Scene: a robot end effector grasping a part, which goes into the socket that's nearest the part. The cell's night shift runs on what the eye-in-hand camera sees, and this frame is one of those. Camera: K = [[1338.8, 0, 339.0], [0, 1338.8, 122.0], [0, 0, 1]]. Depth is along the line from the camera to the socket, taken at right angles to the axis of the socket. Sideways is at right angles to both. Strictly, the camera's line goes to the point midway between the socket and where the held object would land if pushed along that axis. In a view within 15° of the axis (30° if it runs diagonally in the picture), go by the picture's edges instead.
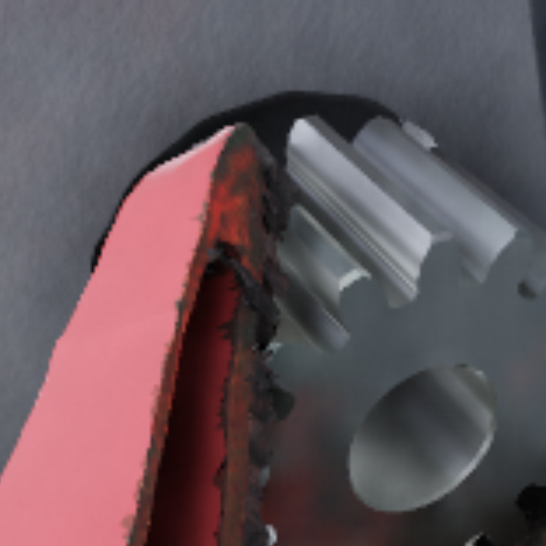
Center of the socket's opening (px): [287, 278]
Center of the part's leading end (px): [301, 297]
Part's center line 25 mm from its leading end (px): [423, 437]
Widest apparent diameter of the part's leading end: 409 px
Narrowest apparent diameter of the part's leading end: 302 px
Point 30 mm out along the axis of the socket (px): [399, 438]
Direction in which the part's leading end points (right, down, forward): [-0.46, -0.40, 0.79]
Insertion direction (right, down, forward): [-0.36, -0.37, 0.86]
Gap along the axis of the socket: 4.0 mm
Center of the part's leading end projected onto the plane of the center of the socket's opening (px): [288, 279]
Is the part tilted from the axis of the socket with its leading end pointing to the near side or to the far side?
Near side
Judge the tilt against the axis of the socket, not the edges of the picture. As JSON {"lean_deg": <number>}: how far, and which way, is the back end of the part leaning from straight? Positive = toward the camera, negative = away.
{"lean_deg": -6}
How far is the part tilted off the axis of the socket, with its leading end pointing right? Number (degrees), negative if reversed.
-4
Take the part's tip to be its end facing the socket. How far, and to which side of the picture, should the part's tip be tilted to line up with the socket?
4° to the right
